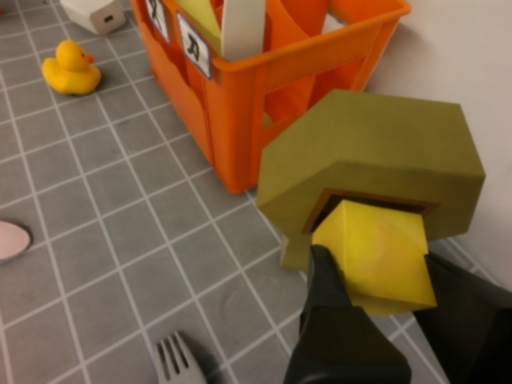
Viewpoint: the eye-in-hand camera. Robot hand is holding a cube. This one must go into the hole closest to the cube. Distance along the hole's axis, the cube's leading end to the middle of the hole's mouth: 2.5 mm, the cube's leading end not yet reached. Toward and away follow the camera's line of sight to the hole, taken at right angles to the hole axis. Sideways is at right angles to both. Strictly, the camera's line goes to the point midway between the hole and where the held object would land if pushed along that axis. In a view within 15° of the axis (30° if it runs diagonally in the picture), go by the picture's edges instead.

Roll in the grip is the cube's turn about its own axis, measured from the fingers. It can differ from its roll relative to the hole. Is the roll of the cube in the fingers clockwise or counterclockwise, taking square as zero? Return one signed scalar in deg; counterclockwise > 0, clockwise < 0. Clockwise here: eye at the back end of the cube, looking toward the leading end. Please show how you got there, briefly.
Across its leading end, its midline runs from (325, 216) to (397, 230)
Square in the fingers, that would run from (323, 219) to (400, 227)
So it's rolled about 9° clockwise
Answer: -9

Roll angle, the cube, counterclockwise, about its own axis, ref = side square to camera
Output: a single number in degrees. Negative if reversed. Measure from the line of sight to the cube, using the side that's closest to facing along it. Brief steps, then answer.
Across its leading end, its midline runs from (325, 216) to (397, 230)
Square to the camera, that would run from (322, 225) to (404, 221)
So it's rolled about 30° clockwise
Answer: -30

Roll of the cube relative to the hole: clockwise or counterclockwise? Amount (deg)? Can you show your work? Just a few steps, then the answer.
Across its leading end, its midline runs from (325, 216) to (397, 230)
Matched to the hole, that would run from (323, 218) to (400, 228)
So it's rolled about 7° clockwise
Answer: 7° clockwise
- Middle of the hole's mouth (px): (361, 220)
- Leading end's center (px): (361, 223)
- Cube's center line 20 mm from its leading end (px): (365, 267)
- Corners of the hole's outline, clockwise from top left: (331, 193), (430, 205), (383, 241), (308, 231)
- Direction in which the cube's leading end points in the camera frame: [0.11, -0.86, 0.51]
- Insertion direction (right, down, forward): [0.11, -0.86, 0.50]
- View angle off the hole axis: 65°
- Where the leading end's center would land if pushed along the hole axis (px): (361, 218)
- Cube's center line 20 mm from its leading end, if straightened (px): (365, 268)
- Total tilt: 1°
